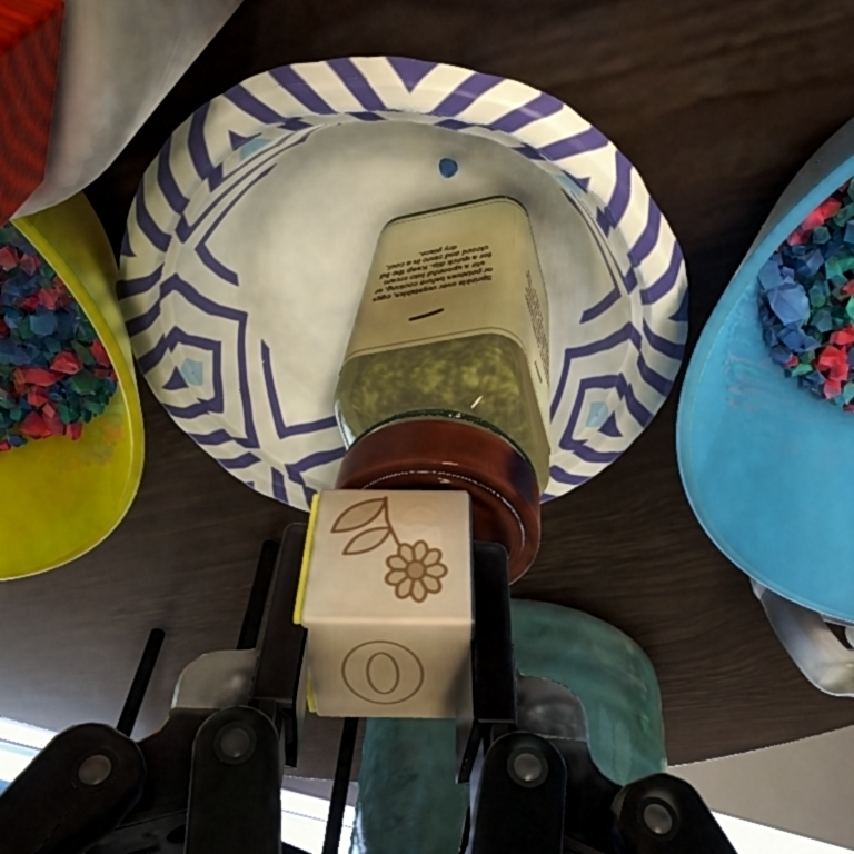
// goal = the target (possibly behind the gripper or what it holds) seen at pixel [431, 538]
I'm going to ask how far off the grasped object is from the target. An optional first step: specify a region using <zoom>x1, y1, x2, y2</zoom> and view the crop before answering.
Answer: <zoom>230, 330, 690, 790</zoom>
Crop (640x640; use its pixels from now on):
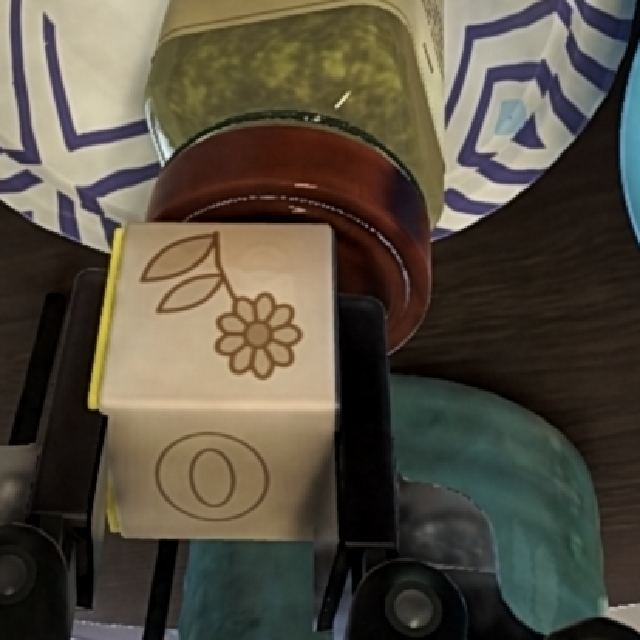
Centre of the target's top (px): (280, 289)
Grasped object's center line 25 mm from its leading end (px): (219, 444)
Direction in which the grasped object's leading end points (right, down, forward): [0.02, -0.66, 0.75]
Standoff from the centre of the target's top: 4 mm
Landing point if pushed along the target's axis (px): (232, 270)
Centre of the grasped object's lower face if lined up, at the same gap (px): (277, 312)
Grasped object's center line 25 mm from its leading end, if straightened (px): (205, 445)

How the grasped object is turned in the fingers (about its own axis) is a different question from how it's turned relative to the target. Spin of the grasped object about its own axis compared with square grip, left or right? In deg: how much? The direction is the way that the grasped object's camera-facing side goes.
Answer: Left, 7°

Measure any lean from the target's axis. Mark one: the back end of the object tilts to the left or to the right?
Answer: right

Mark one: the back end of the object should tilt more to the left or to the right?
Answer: left

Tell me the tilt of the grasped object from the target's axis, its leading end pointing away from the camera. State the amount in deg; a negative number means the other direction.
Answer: +1

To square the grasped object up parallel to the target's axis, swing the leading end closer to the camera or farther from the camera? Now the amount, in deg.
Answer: Closer, 1°

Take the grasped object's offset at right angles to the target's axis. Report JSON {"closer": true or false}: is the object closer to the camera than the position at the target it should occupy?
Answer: {"closer": true}

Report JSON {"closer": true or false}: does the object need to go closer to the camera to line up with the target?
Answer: {"closer": false}
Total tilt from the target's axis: 4°
